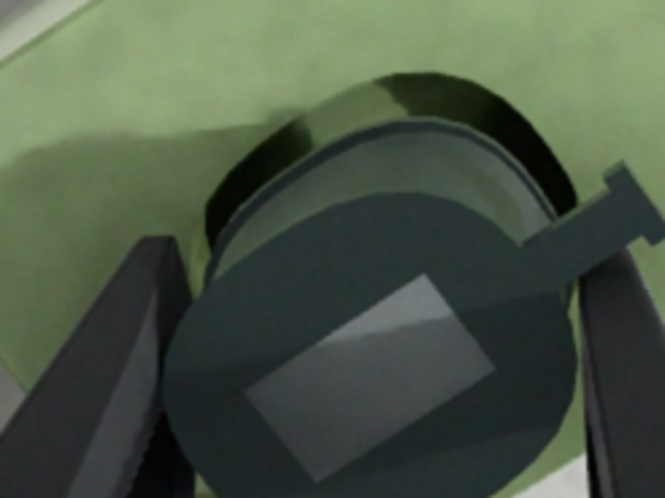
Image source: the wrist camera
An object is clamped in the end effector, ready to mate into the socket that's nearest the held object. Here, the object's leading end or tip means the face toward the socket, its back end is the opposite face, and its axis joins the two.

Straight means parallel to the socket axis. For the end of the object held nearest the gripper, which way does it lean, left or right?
left
